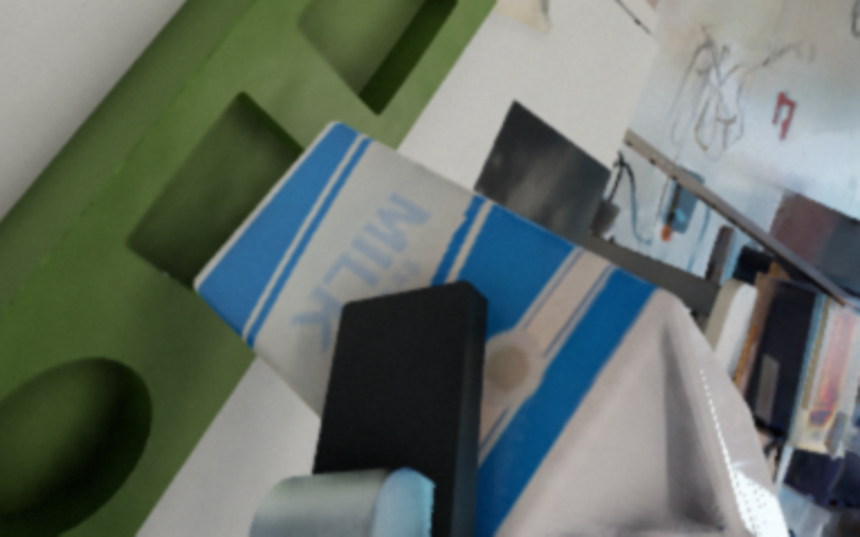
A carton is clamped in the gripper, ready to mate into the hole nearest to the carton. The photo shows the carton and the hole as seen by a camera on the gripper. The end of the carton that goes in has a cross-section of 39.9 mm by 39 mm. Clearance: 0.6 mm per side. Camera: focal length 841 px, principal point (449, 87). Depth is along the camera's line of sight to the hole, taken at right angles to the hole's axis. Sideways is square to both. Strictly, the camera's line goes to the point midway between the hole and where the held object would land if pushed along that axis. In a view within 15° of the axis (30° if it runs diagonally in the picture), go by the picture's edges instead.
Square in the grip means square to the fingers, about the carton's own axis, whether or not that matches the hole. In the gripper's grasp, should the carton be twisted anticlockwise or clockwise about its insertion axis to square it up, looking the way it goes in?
Anticlockwise
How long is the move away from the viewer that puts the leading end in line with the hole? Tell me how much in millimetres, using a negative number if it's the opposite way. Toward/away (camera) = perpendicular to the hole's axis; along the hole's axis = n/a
+7
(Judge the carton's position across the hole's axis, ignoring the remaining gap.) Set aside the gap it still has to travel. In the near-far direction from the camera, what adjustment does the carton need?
Move it farther from the camera.
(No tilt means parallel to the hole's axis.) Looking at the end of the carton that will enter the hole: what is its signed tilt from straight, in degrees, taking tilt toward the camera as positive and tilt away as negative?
-5°
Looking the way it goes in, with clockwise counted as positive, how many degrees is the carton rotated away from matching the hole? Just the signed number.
+2
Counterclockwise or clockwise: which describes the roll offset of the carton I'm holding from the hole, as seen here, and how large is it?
Clockwise, 2°.
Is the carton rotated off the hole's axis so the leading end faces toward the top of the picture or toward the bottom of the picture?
up
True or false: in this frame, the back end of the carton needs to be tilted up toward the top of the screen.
True
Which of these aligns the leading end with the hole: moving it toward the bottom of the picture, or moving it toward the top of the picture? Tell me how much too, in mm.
1 mm down
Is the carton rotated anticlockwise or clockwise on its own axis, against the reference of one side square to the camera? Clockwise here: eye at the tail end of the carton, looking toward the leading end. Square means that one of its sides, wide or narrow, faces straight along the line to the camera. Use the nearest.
clockwise
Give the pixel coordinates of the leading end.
(319, 247)
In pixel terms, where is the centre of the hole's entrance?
(239, 208)
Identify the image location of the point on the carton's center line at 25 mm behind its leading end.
(394, 303)
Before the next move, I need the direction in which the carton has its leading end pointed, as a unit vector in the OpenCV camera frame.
[-0.64, -0.25, 0.72]
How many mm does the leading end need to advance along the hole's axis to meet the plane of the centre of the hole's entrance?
35 mm
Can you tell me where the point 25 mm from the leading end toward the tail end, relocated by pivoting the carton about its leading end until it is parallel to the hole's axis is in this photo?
(407, 295)
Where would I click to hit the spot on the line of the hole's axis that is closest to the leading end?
(337, 263)
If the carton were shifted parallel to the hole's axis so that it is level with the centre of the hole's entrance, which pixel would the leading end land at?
(220, 193)
